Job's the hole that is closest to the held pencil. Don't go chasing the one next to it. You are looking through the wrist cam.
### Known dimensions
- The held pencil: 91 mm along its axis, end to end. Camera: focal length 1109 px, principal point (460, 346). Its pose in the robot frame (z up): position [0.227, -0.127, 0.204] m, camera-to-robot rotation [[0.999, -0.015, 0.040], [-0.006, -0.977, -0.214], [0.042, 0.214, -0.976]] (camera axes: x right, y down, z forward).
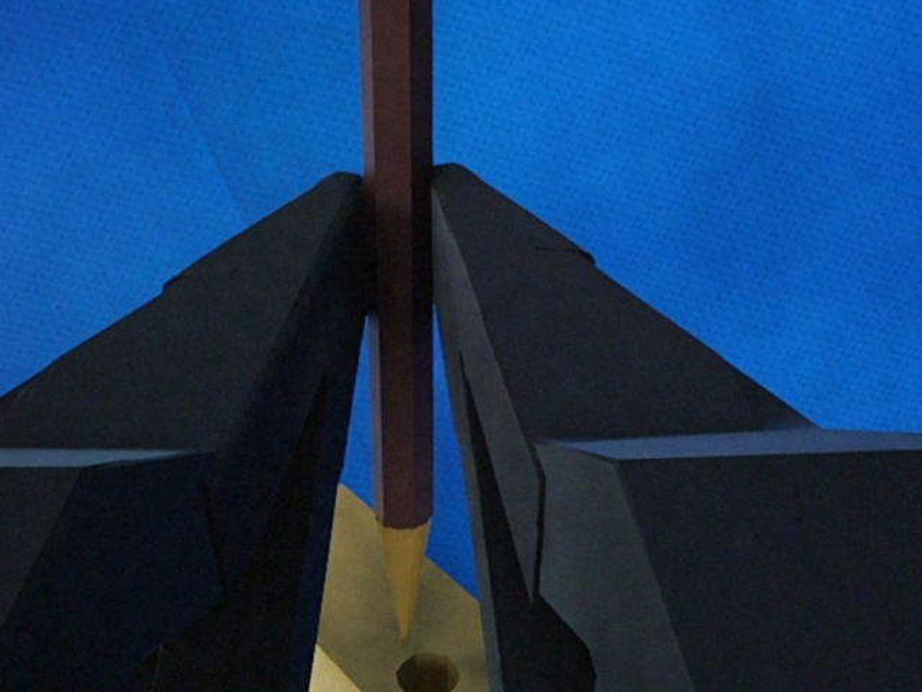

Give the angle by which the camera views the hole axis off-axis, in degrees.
43

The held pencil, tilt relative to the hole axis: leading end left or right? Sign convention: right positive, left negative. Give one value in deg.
0

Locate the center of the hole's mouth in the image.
(427, 676)

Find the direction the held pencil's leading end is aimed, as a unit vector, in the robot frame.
[-0.01, -0.97, -0.23]

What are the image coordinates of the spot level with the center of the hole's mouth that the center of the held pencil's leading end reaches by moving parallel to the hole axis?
(405, 663)

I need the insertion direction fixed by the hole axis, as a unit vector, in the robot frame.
[0.00, -0.95, -0.31]

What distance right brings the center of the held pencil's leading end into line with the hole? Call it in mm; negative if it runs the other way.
3

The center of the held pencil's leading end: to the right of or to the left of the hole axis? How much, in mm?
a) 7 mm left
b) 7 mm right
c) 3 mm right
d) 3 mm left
d

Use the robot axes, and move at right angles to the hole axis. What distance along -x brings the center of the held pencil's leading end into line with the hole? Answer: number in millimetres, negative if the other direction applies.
-3

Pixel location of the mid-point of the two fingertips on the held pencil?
(399, 256)

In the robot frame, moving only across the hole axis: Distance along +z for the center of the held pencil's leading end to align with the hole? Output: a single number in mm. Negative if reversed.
2

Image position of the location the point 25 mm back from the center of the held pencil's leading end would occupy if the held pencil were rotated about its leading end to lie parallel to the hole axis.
(401, 488)

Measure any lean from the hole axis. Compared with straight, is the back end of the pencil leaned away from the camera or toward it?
Away from the camera

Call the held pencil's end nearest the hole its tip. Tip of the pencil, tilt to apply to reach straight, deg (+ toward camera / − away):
-5°

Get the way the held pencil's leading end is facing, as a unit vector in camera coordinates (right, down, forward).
[-0.01, 0.90, 0.43]

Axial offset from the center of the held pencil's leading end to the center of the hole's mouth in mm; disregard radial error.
3 mm

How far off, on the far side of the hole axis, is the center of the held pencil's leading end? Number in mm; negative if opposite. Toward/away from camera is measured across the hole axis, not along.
2

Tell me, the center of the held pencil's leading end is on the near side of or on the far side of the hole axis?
far side

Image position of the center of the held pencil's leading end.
(405, 646)

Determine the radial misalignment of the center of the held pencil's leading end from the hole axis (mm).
4
